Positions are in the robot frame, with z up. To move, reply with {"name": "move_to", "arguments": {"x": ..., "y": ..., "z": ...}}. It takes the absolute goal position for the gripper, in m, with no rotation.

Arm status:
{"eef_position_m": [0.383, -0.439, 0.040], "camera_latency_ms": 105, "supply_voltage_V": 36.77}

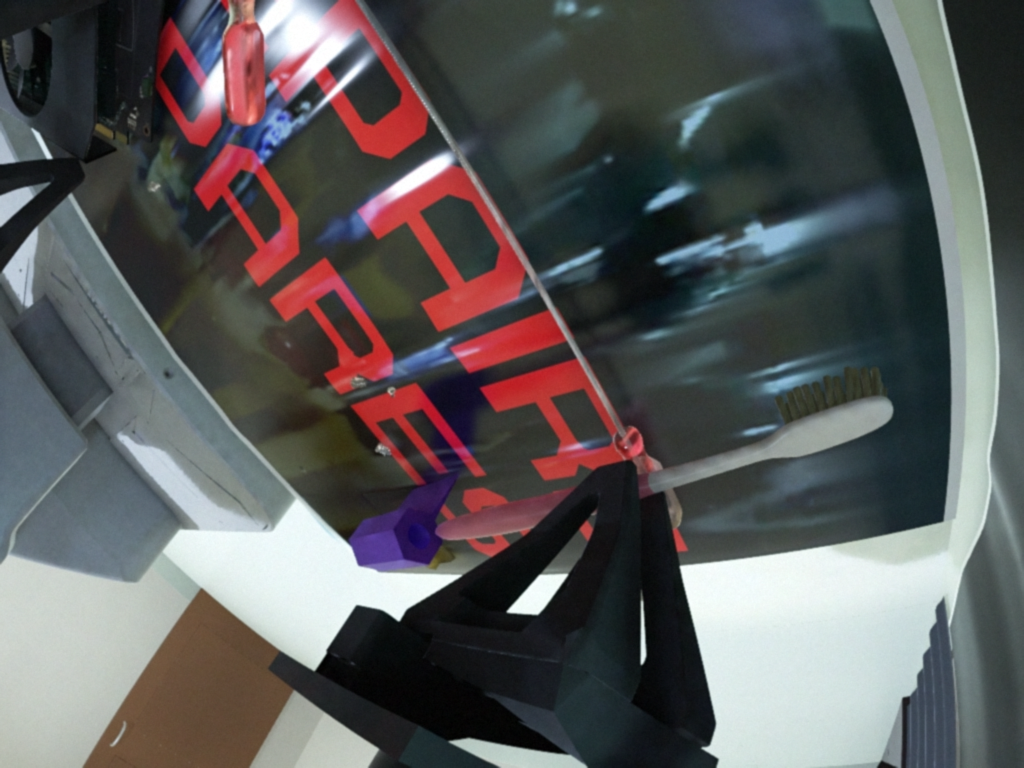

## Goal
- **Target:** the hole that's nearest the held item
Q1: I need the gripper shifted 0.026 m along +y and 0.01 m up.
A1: {"name": "move_to", "arguments": {"x": 0.383, "y": -0.413, "z": 0.050}}
